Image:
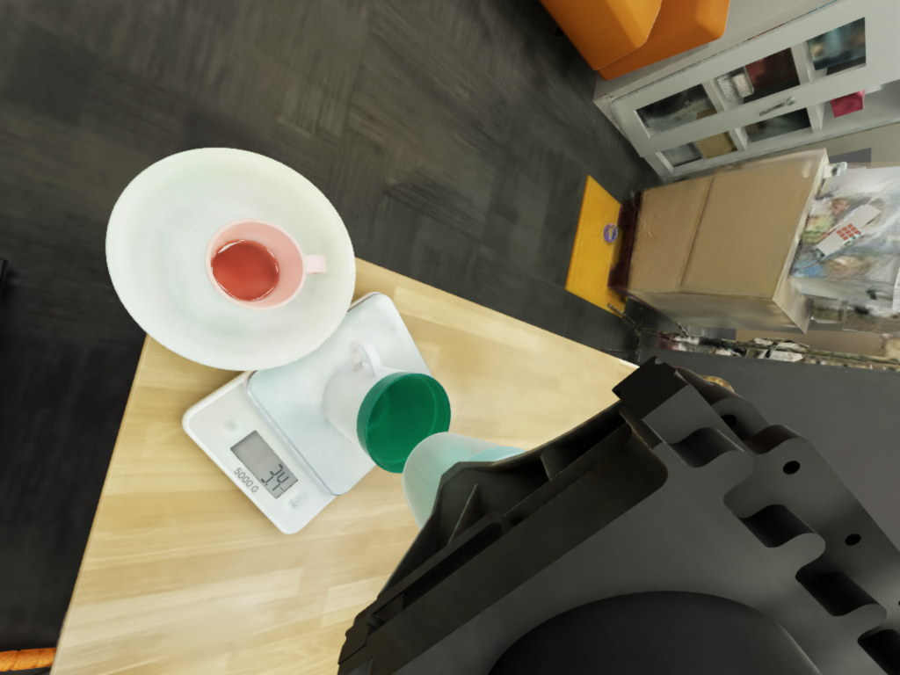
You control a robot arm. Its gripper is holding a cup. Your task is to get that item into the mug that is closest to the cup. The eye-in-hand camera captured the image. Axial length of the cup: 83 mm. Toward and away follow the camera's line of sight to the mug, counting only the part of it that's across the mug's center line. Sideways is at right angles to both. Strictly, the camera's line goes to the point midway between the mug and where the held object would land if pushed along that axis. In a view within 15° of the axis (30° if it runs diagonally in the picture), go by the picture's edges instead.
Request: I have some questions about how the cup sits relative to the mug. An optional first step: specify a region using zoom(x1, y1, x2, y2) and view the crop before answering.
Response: zoom(270, 320, 580, 630)
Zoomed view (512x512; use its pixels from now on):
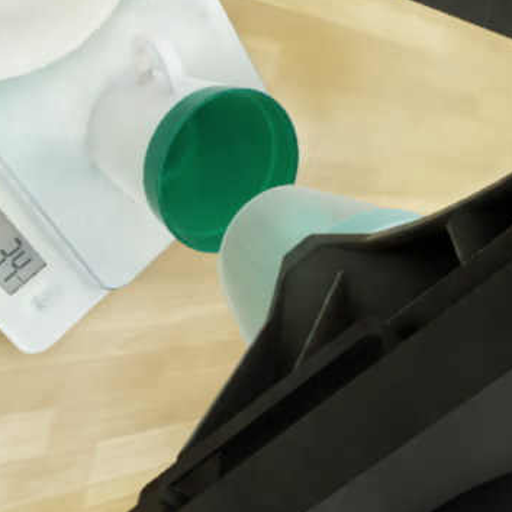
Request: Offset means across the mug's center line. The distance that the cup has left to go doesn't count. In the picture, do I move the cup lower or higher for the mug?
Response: Move it higher in the picture.
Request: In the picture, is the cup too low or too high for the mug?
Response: It's too low in the picture.
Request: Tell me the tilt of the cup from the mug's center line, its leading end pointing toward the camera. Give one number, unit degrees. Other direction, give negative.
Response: -13
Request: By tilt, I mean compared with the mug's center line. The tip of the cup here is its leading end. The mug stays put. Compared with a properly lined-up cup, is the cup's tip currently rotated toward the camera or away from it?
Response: The tip is rotated 13° away from the camera.
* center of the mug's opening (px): (234, 170)
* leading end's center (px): (282, 253)
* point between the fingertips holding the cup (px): (307, 252)
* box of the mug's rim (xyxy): [161, 92, 296, 249]
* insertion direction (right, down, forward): [-0.62, -0.08, 0.78]
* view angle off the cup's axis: 32 deg
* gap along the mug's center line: 3.88 cm
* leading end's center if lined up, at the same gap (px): (286, 195)
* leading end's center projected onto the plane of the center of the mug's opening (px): (230, 221)
